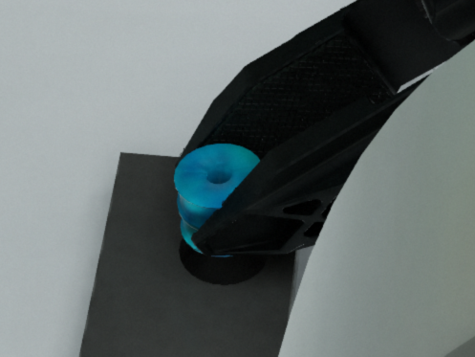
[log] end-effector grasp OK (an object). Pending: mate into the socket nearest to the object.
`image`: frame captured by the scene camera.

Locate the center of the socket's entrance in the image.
[224, 250]

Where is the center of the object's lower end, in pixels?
[224, 224]

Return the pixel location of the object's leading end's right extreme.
[268, 222]

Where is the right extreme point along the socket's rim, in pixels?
[269, 250]

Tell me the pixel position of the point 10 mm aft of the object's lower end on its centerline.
[221, 194]

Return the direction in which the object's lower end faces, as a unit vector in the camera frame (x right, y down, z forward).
[0.08, 0.71, 0.70]

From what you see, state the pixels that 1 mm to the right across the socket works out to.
4.2

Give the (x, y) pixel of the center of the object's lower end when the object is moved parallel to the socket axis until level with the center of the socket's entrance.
[224, 250]

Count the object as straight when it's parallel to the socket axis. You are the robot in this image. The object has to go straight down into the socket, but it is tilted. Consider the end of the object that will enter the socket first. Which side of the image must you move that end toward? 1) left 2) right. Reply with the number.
1

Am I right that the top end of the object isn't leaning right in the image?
Yes

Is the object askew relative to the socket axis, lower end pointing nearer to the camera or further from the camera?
nearer
